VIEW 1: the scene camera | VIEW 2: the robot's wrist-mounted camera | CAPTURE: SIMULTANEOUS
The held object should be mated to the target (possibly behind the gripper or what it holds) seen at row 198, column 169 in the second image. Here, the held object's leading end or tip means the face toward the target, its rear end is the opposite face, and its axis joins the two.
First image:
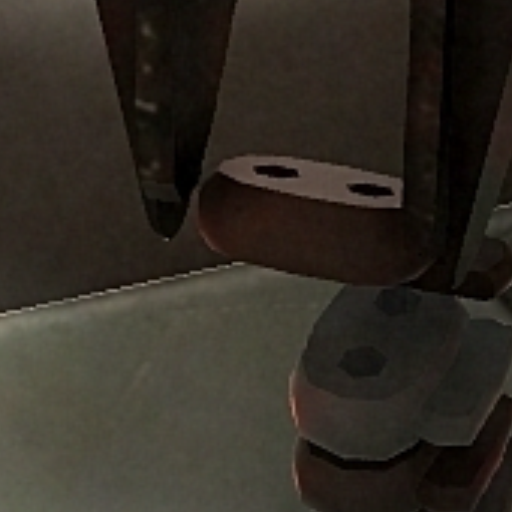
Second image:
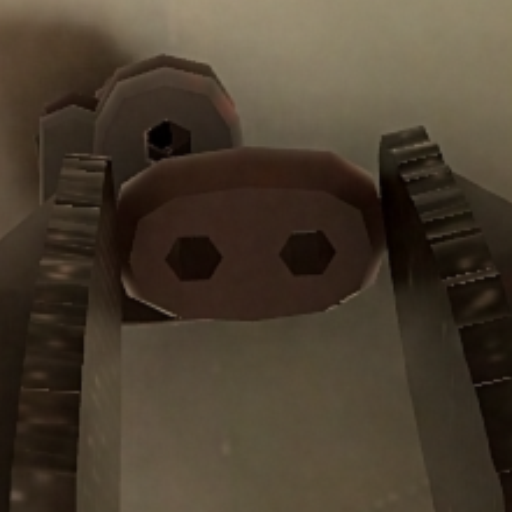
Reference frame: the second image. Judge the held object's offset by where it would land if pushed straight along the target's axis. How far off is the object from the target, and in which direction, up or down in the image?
0.9 mm down
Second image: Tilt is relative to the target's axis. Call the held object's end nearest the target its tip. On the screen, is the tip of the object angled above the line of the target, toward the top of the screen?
Yes
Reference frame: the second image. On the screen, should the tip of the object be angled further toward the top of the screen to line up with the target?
No
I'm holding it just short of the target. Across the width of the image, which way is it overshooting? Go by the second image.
To the right.
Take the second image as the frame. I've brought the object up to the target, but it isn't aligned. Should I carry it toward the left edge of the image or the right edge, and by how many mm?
The left edge, 6.5 mm
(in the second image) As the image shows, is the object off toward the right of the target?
Yes
